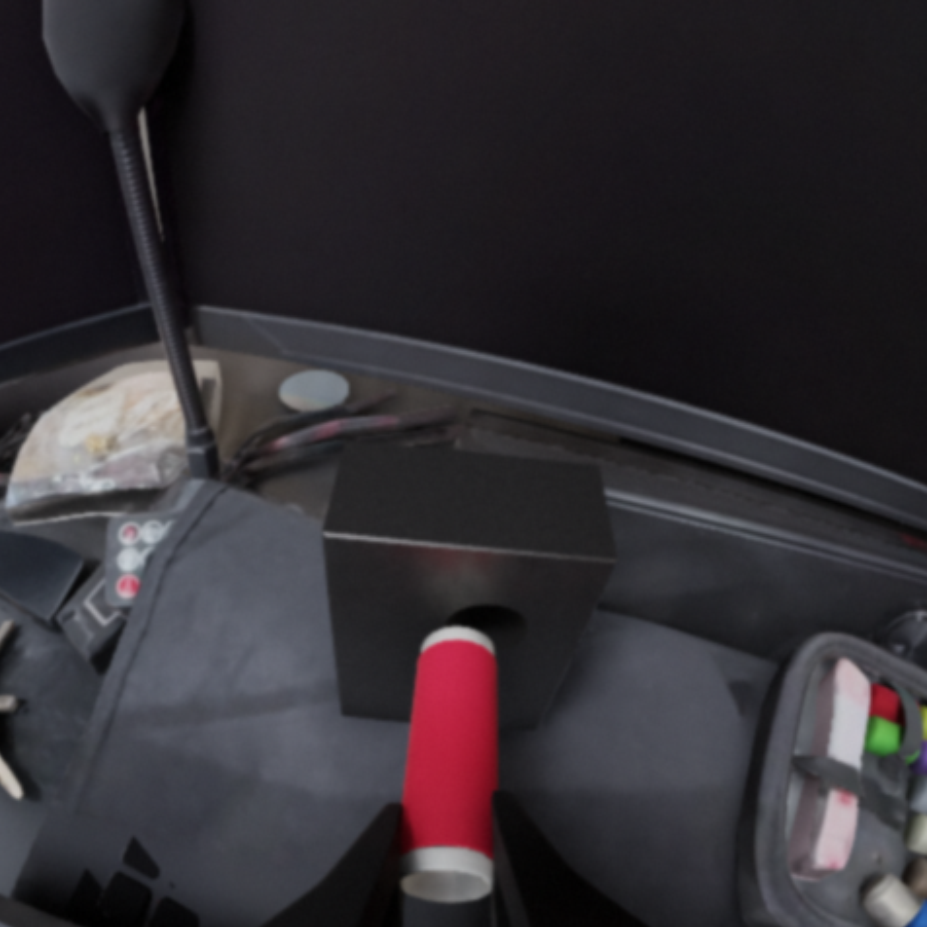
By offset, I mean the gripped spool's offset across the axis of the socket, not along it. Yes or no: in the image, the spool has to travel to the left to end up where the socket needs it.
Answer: No

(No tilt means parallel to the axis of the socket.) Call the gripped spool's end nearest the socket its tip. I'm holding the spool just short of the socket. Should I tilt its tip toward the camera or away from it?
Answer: Toward the camera.

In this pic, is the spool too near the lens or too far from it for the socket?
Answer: Too near
